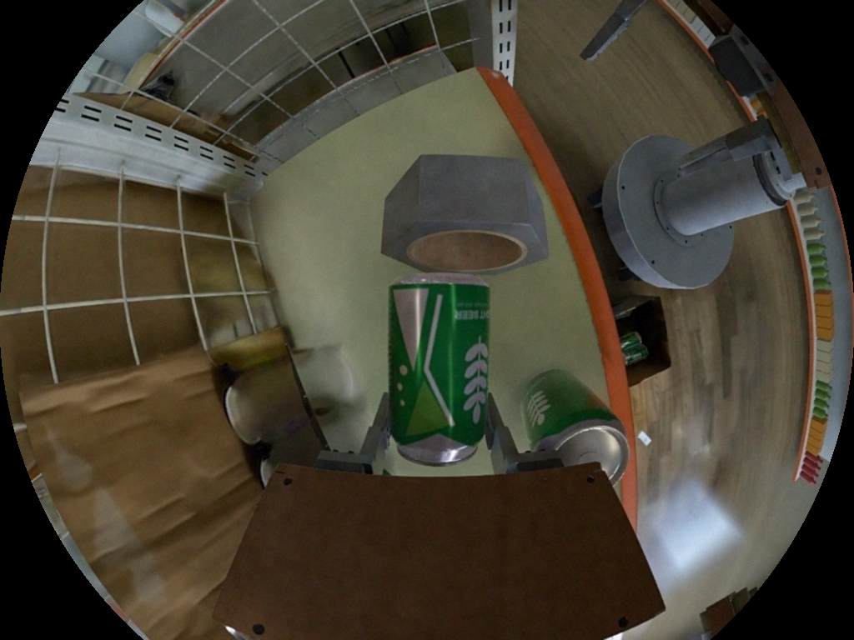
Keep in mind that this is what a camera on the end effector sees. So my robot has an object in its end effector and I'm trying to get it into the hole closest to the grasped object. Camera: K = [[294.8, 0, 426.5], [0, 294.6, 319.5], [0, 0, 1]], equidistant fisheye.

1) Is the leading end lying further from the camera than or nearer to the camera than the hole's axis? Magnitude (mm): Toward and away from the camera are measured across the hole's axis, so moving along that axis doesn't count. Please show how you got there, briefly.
Leading end at [439, 276], hole at [466, 254]
Gap along the axis ≈ 11.1 mm
Pushed straight in, it lands at [439, 259]
Its miss has a component of 5.3 px further from the camera
Scale that way ≈ 0.54 px/mm
Offset = 5.3 / 0.54 = 9.8 mm
Final answer: 9.8 mm further

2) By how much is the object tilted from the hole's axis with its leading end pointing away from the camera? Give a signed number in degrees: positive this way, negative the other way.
-10

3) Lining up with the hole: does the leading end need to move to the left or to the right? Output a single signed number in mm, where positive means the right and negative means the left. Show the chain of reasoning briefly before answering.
Leading end at [439, 276], hole at [466, 254]
Gap along the axis ≈ 11.1 mm
Pushed straight in, it lands at [439, 259]
Its miss has a component of 27.6 px to the left
Scale that way ≈ 1.66 px/mm
Offset = 27.6 / 1.66 = 16.6 mm
Final answer: +16.6
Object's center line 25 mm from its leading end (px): [438, 317]
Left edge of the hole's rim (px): [411, 254]
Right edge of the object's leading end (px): [481, 277]
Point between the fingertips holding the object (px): [437, 402]
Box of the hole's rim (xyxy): [411, 232, 522, 270]
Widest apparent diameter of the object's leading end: 85 px
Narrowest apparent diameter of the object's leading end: 8 px
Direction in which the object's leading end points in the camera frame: [0.01, -1.00, -0.05]
